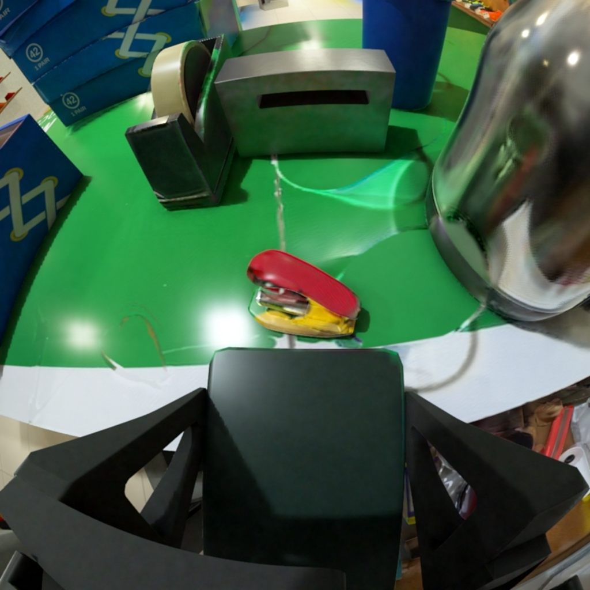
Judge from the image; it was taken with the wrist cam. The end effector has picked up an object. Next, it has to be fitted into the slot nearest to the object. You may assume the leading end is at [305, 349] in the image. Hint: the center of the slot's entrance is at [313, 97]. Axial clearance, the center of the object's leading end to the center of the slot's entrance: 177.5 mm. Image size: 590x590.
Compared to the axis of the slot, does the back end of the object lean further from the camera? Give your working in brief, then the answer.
If it were straight, the object would be seen about 81° from end-on
It's seen about 78° from end-on
Its back end leans 81 - 78 = 3° nearer to the camera, so its leading end points further from the camera
Answer: No
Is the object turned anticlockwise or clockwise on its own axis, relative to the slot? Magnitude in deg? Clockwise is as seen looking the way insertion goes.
Clockwise, 3 degrees
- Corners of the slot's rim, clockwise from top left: [255, 95], [370, 90], [369, 104], [258, 109]
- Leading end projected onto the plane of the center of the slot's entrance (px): [309, 97]
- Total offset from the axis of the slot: 2.9 mm
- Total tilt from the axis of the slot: 3 degrees
